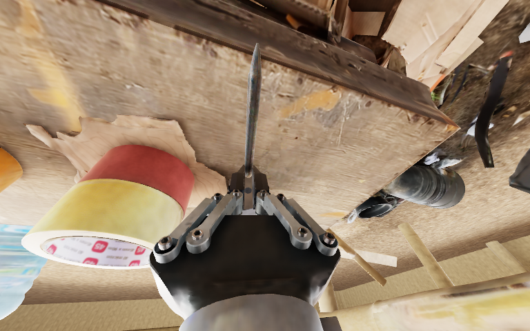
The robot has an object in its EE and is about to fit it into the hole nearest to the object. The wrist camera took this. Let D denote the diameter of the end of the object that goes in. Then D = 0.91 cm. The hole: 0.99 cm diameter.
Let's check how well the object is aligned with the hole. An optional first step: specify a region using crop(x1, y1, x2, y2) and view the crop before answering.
crop(190, 130, 290, 230)
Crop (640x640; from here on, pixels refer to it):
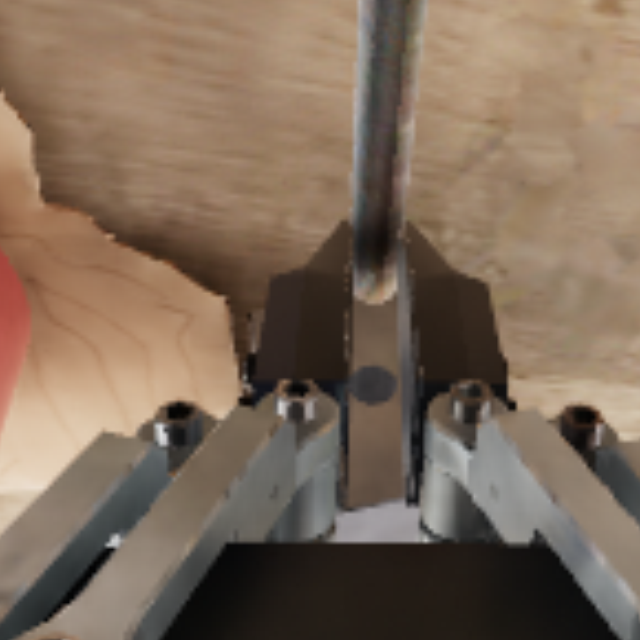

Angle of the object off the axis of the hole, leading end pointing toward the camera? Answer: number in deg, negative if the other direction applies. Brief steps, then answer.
If it were straight, the object would be seen about 42° from end-on
It's seen about 34° from end-on
Its tail end leans 42 - 34 = 8° toward the camera, so its leading end points away from the camera
So: -8

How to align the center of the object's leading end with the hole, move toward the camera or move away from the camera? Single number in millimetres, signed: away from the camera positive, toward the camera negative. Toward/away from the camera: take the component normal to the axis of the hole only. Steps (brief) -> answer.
Leading end at x=372, y=286, hole at x=372, y=384
Gap along the axis ≈ 28.2 mm
Pushed straight in, it lands at x=365, y=377
Its miss has a component of 6.6 px away from the camera
Scale that way ≈ 3.96 px/mm
Offset = 6.6 / 3.96 = 1.7 mm
So: -1.7
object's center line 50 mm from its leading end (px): x=387, y=99
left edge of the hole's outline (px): x=348, y=383
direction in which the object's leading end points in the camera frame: [-0.12, 0.61, 0.79]
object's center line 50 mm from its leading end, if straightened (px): x=390, y=70
